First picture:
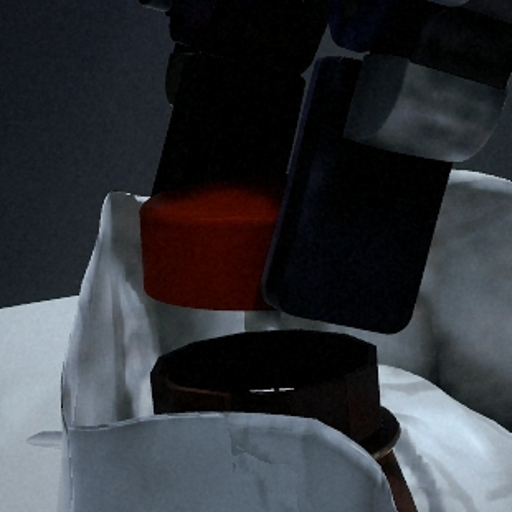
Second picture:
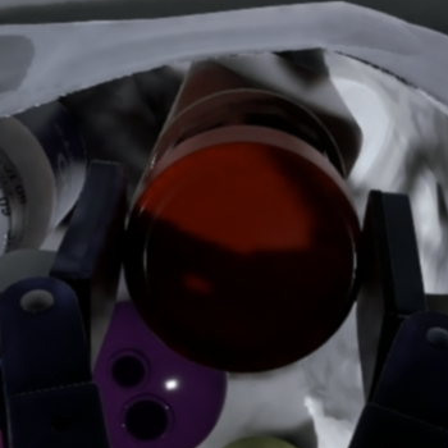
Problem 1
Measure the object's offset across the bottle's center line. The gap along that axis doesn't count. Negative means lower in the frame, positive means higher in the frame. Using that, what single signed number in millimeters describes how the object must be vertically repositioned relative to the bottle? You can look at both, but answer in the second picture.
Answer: +3.7 mm
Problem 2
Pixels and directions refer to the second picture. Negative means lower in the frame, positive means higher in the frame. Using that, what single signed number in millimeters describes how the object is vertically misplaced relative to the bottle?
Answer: -3.7 mm
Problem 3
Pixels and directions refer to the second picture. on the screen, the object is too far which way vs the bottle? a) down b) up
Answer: a
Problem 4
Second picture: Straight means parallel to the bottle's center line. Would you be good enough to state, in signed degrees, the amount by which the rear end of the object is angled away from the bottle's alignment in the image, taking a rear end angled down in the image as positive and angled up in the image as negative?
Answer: +2.2°
